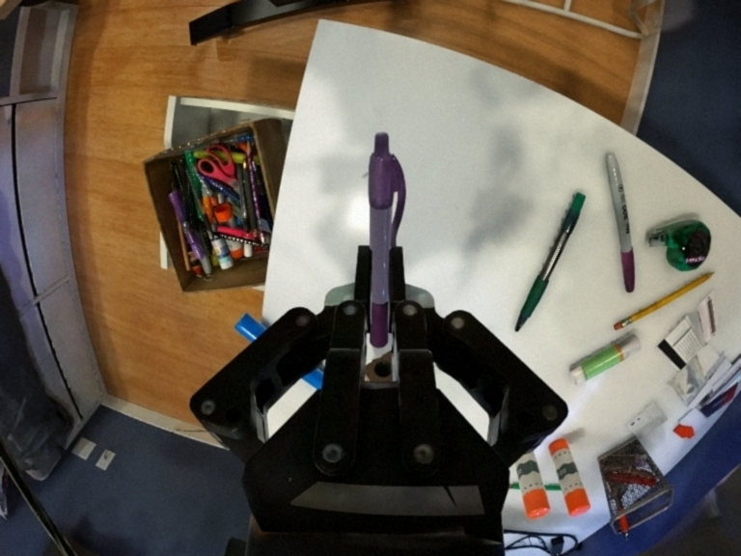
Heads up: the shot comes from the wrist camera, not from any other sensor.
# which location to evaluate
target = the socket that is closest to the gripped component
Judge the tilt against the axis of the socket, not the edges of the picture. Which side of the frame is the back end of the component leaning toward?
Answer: Right
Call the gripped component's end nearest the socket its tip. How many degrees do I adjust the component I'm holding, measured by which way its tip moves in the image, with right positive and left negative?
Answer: 8°
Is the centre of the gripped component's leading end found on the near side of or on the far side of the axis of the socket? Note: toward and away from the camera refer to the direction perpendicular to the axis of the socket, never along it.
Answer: Near side
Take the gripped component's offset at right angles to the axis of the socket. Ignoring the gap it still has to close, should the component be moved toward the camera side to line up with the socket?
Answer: No
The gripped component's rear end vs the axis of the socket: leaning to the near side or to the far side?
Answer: Far side
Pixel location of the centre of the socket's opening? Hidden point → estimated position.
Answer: x=383, y=369
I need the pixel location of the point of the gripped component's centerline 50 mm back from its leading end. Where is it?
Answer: x=379, y=301
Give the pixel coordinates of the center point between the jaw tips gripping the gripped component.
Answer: x=380, y=262
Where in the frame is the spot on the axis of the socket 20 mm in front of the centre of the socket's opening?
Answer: x=380, y=357
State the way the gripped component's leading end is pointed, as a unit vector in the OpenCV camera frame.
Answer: [0.01, 0.75, 0.67]
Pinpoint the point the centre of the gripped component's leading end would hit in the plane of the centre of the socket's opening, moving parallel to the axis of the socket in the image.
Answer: x=382, y=372
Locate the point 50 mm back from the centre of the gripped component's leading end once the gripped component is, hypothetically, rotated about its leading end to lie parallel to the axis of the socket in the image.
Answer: x=368, y=313
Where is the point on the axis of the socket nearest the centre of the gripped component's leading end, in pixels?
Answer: x=379, y=351
